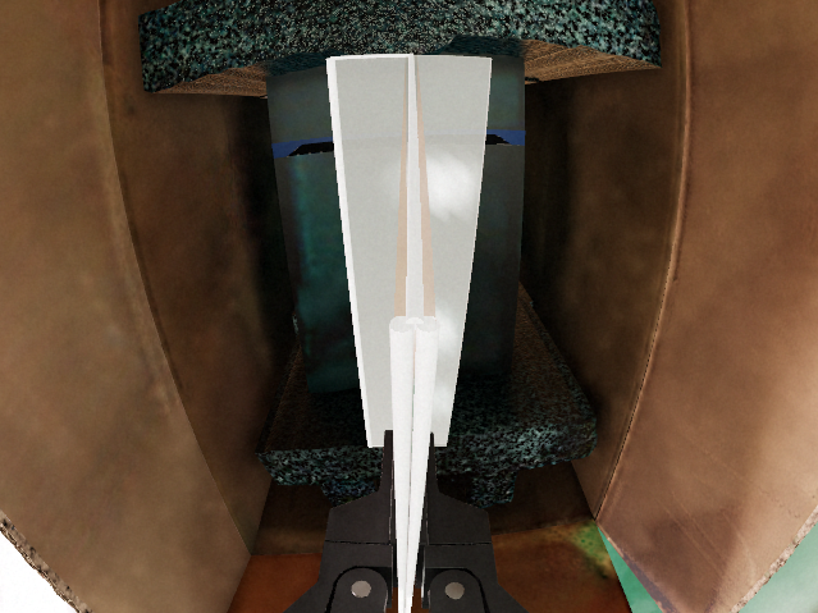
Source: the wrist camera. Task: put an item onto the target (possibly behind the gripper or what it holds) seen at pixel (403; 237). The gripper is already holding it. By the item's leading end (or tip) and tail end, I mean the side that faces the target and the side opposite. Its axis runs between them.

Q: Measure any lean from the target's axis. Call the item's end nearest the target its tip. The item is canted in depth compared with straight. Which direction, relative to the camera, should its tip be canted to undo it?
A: Away from the camera

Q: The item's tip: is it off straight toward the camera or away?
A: Toward, by 18°.

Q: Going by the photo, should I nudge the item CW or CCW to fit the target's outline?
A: Nudge it 2° CCW.

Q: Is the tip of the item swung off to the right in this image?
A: Yes.

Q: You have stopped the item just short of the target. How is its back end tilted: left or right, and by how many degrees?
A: Left, 2°
